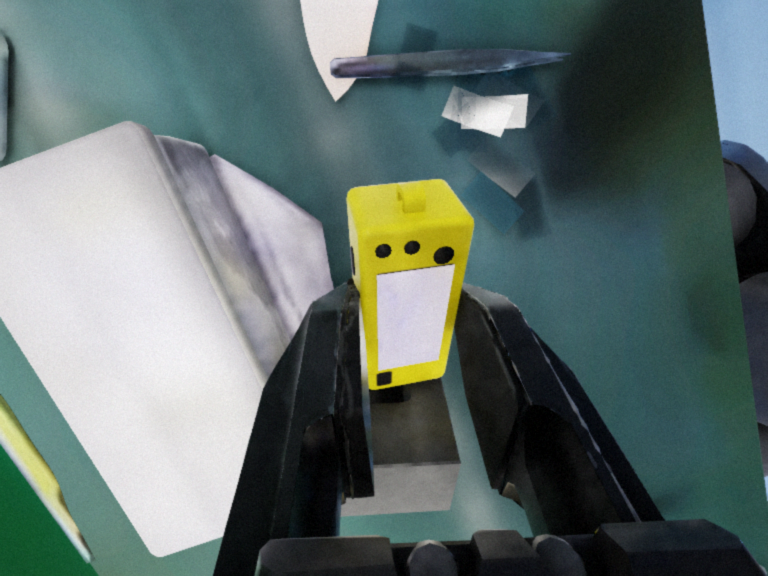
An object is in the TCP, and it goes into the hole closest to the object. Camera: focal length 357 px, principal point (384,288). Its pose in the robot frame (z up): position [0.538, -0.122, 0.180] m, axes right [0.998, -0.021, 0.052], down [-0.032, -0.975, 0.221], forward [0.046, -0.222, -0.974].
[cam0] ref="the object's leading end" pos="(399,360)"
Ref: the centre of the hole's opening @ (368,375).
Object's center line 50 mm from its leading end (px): (405,239)
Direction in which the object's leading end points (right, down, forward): [0.00, 0.73, 0.68]
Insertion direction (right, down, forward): [0.00, 0.81, 0.59]
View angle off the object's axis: 36°
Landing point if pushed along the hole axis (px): (398,376)
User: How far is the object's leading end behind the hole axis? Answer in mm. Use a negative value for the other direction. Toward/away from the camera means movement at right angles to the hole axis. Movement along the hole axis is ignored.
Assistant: 0
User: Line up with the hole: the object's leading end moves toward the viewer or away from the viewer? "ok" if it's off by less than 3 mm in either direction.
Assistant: ok
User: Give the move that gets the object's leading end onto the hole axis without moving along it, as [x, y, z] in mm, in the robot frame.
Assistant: [-10.9, 0.4, -0.9]
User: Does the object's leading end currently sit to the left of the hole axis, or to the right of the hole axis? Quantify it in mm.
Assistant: Right, 11 mm
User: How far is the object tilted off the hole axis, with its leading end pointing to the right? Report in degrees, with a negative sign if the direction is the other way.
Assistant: 0
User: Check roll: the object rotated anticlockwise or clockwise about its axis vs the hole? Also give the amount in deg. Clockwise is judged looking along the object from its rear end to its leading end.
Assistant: Anticlockwise, 9°
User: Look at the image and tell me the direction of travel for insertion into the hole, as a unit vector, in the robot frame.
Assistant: [0.00, -0.92, -0.40]
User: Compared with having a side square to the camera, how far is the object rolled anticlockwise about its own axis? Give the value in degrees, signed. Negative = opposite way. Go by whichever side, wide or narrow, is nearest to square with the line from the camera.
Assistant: +16
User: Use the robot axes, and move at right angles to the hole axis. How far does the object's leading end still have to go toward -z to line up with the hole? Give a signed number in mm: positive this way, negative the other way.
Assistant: +1
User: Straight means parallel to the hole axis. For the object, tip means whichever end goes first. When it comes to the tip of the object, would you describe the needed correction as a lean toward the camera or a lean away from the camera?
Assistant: Toward
